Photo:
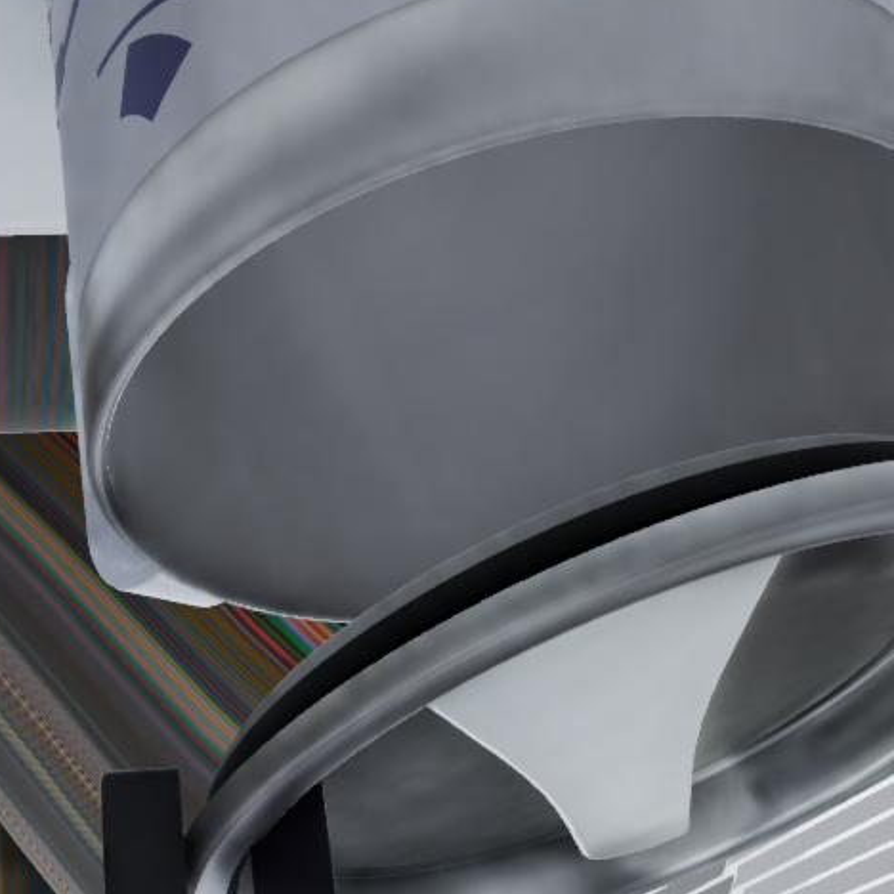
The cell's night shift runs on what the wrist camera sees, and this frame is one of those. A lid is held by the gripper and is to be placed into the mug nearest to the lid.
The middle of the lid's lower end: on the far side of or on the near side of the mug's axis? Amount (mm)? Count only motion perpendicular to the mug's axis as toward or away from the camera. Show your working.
Leading end at (583, 692), mug at (523, 436)
Gap along the axis ≈ 24.7 mm
Pushed straight in, it lands at (536, 482)
Its miss has a component of 47.5 px to the far side
Scale that way ≈ 4.63 px/mm
Offset = 47.5 / 4.63 = 10.3 mm
So: Far side, 10.3 mm

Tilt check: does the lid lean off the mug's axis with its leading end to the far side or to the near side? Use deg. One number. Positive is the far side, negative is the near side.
+2

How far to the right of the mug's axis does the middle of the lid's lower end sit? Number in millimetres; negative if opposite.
+0.2

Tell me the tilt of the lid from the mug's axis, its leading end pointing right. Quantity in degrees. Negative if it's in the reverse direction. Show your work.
Leading end at (583, 692)
10 mm back along its center line: (625, 778)
If it were straight, that would be at (604, 785)
The difference has a component of 22.6 px right
At about 10.61 px/mm, that's 22.6 / 10.61 = 2.1 mm
Its rear end leans asin(2.1 / 10) = 12° that way, so its leading end points left
So: -12

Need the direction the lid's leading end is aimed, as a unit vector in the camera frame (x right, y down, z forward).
[-0.28, -0.84, 0.46]
